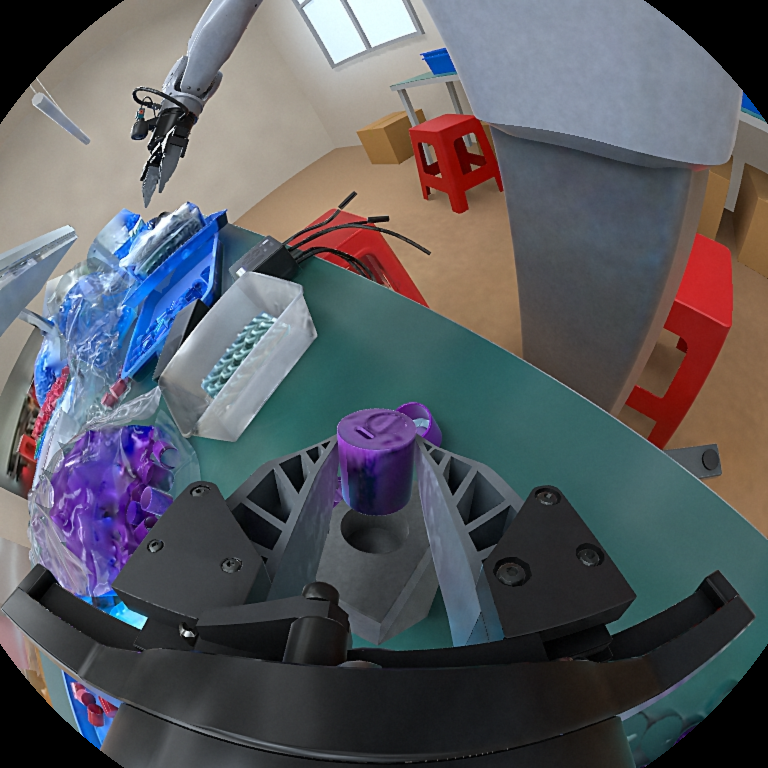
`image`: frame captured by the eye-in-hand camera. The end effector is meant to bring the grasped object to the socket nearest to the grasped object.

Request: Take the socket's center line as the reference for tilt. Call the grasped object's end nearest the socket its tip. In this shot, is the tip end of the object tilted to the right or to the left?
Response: It's tilted to the right.

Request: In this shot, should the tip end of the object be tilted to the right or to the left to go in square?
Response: It should be tilted to the left.

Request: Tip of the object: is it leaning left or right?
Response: Right.

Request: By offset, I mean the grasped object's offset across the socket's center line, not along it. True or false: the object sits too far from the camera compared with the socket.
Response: True

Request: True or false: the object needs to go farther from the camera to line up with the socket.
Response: False

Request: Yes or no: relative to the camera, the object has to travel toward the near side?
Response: Yes
